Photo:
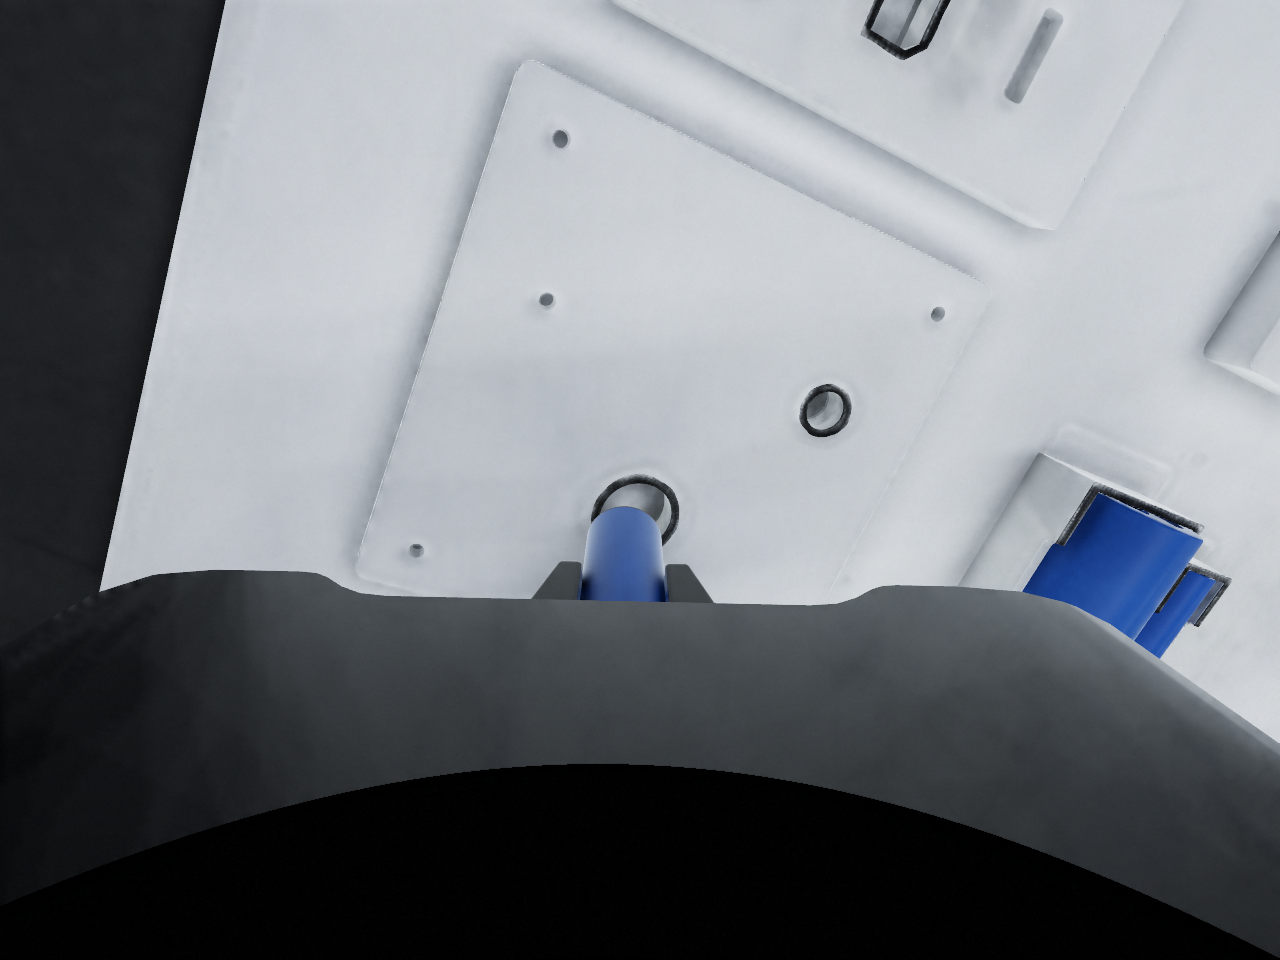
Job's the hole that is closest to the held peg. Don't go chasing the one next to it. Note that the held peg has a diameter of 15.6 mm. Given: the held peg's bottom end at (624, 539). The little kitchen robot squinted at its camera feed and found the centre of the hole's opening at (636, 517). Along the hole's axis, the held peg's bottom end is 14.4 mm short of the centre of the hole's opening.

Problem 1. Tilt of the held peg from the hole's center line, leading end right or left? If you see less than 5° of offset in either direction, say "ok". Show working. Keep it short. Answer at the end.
Leading end at (624, 539)
20 mm back along its center line: (623, 586)
If it were straight, that would be at (643, 588)
The difference has a component of 17.9 px left
At about 5.39 px/mm, that's 17.9 / 5.39 = 3.3 mm
Its tail end leans asin(3.3 / 20) = 9° that way, so its leading end points right
So: Right
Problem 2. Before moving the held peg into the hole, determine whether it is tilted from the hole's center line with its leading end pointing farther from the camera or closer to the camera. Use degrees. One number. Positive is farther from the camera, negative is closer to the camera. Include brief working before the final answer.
Leading end at (624, 539)
20 mm back along its center line: (623, 586)
If it were straight, that would be at (643, 588)
The difference has a component of 7.8 px closer to the camera
At about 4.57 px/mm, that's 7.8 / 4.57 = 1.7 mm
Its tail end leans asin(1.7 / 20) = 5° that way, so its leading end points farther from the camera
So: 5
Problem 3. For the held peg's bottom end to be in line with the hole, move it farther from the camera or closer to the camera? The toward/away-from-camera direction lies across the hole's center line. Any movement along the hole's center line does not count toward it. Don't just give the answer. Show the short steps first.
Leading end at (624, 539), hole at (636, 517)
Gap along the axis ≈ 14.4 mm
Pushed straight in, it lands at (613, 510)
Its miss has a component of 15.3 px closer to the camera
Scale that way ≈ 3.89 px/mm
Offset = 15.3 / 3.89 = 3.9 mm
So: Farther
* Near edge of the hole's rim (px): (623, 486)
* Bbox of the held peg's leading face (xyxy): [587, 505, 661, 571]
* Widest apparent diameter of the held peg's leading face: 74 px
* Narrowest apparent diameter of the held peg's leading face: 66 px
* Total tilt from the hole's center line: 11°
